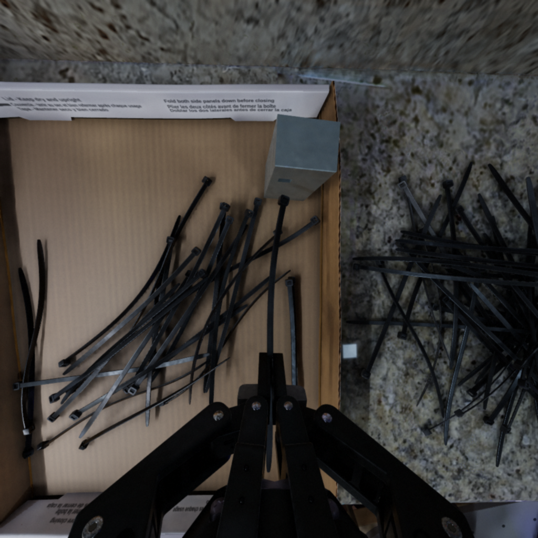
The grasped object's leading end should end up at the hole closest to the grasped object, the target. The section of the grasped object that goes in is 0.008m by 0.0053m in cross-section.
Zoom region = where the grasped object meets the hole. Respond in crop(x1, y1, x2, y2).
crop(230, 150, 330, 250)
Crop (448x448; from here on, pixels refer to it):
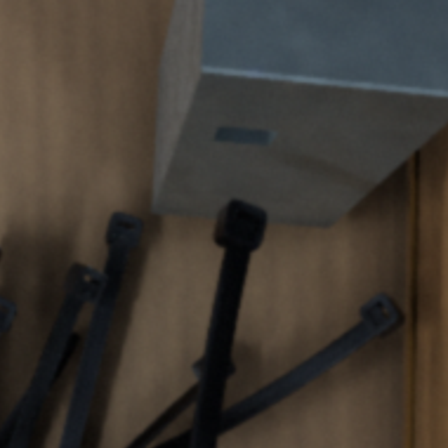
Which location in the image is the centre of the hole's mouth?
(245, 136)
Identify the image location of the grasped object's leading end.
(242, 204)
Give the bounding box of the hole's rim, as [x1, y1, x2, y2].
[212, 125, 278, 146]
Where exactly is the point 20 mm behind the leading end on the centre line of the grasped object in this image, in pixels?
(236, 320)
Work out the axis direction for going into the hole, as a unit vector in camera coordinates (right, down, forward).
[0.05, -1.00, -0.07]
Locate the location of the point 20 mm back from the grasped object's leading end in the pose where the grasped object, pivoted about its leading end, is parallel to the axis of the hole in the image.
(236, 323)
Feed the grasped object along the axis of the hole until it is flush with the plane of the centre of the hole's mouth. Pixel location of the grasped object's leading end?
(246, 136)
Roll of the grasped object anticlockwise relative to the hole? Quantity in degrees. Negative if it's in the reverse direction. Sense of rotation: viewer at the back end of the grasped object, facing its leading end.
-14
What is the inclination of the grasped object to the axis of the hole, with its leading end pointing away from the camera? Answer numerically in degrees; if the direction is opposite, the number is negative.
7
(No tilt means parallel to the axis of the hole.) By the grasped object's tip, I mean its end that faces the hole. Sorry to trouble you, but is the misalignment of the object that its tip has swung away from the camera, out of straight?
Yes
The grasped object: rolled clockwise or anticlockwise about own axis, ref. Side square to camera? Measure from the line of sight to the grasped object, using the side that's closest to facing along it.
clockwise
